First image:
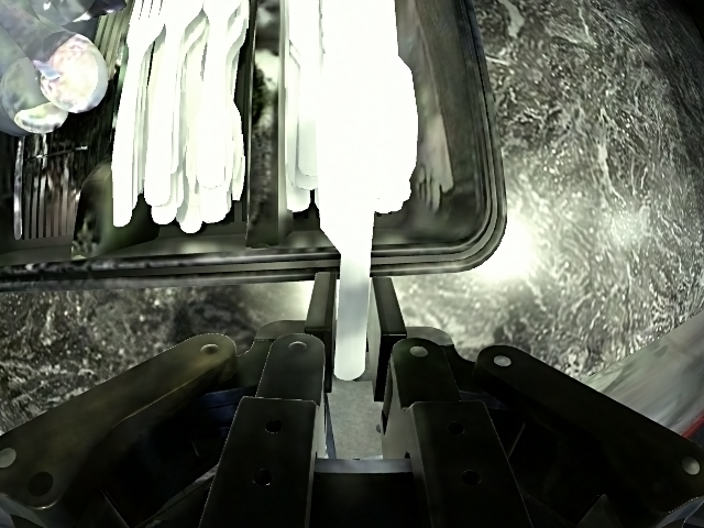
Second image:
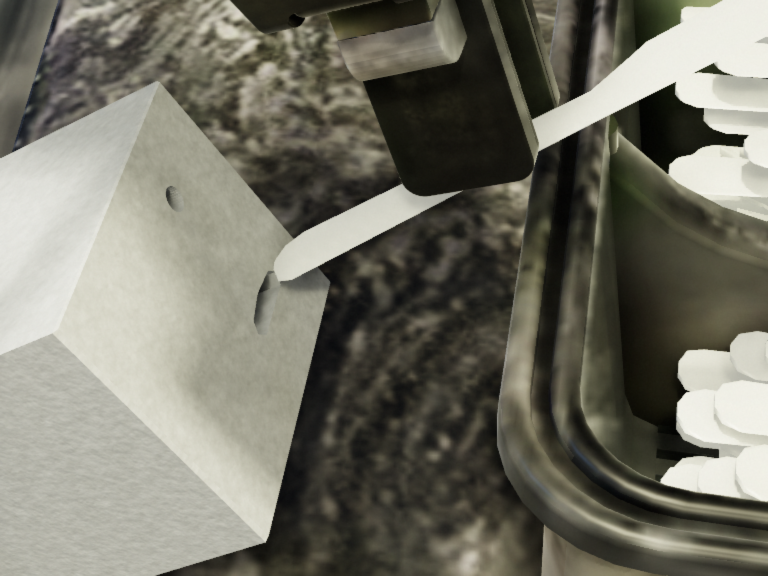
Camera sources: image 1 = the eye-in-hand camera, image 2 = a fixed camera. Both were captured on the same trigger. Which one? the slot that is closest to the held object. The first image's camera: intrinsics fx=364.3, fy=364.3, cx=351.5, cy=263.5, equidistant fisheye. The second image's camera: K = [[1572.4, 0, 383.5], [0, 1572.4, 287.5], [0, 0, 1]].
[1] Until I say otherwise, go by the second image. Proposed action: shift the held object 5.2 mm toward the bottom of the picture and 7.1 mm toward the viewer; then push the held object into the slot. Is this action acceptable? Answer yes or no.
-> No. Swing the held object's tail end 5 degrees toward the bottom of the picture, pivoting on its leading end. Then make that move, and push it straight in.
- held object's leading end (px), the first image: (349, 378)
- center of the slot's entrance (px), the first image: (369, 376)
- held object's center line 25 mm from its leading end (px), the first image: (349, 343)
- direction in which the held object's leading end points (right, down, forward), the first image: [-0.01, 0.77, 0.63]
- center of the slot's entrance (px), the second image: (266, 300)
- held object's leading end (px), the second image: (276, 266)
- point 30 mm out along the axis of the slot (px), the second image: (405, 246)
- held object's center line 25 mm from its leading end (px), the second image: (383, 210)
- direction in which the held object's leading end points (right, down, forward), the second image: [-0.78, 0.39, 0.49]
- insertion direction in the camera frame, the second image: [-0.83, 0.31, 0.47]
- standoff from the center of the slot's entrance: 0.4 mm
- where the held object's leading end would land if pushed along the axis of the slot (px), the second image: (274, 266)
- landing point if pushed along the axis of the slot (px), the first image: (349, 379)
